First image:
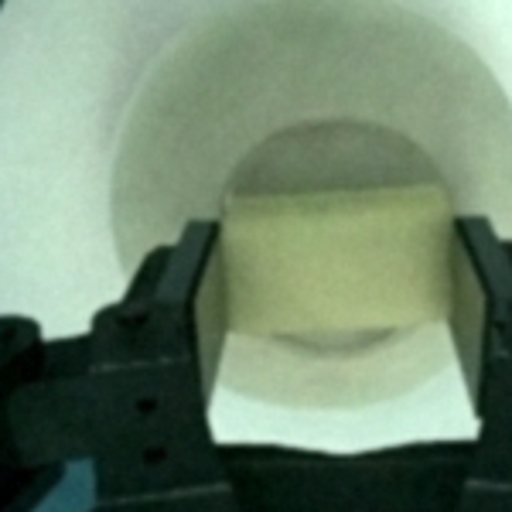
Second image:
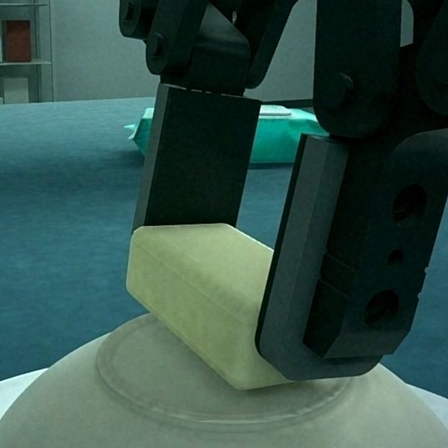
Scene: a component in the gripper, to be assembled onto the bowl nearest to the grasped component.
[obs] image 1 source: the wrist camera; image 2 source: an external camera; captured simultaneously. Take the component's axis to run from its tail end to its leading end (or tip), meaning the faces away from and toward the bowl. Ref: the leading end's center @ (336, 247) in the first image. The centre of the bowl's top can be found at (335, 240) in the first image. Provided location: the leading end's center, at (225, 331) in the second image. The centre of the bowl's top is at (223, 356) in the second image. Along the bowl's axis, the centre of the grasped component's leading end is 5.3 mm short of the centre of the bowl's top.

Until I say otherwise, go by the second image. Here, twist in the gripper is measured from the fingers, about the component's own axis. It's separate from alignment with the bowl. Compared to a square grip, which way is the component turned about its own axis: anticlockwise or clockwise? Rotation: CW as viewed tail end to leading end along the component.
anticlockwise
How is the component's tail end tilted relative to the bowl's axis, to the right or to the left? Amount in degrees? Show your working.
Leading end at (225, 331)
10 mm back along its center line: (233, 283)
If it were straight, that would be at (226, 282)
The difference has a component of 6.5 px to the right
At about 5.29 px/mm, that's 6.5 / 5.29 = 1.2 mm
Its tail end leans asin(1.2 / 10) = 7° that way, so its leading end points to the left
So: right, 7 degrees
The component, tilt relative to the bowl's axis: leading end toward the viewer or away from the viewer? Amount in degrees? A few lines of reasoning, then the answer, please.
Leading end at (225, 331)
10 mm back along its center line: (233, 283)
If it were straight, that would be at (226, 282)
The difference has a component of 0.1 px toward the viewer
At about 1.91 px/mm, that's 0.1 / 1.91 = 0.1 mm
Its tail end leans asin(0.1 / 10) = 1° that way, so its leading end points away from the viewer
So: away, 1 degree
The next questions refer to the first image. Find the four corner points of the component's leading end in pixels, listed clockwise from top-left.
(224, 196), (441, 182), (444, 294), (236, 308)
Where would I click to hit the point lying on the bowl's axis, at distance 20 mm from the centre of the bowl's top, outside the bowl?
(344, 264)
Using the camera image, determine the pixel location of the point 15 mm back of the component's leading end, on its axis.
(338, 274)
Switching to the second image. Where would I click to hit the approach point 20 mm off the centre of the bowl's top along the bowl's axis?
(225, 258)
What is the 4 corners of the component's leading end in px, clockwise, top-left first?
(122, 293), (216, 283), (349, 377), (238, 399)
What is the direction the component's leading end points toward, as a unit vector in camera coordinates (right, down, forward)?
[-0.12, 0.97, 0.22]
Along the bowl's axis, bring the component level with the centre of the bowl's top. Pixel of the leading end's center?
(225, 356)
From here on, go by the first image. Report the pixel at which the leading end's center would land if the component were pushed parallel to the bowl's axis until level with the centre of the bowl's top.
(334, 241)
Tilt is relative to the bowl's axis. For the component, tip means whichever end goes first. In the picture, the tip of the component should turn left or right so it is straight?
left
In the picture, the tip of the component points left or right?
right
